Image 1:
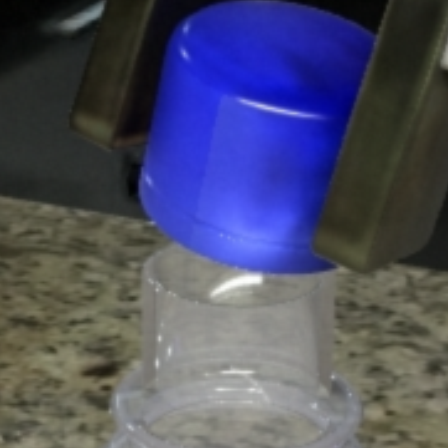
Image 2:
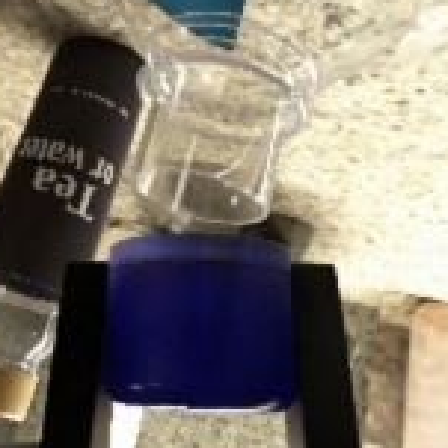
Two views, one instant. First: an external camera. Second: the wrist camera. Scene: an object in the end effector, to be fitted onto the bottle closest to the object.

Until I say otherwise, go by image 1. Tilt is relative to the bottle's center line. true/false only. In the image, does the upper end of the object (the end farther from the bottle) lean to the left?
false
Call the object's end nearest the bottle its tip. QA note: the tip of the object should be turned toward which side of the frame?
Right
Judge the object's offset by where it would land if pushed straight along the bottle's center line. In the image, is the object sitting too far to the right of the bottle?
Yes
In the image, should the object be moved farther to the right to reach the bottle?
No
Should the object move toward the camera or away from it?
away
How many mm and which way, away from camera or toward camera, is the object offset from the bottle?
1.5 mm toward the camera.
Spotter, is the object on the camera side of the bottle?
Yes
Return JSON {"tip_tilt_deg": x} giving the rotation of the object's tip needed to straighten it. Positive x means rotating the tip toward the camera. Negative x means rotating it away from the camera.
{"tip_tilt_deg": 10}
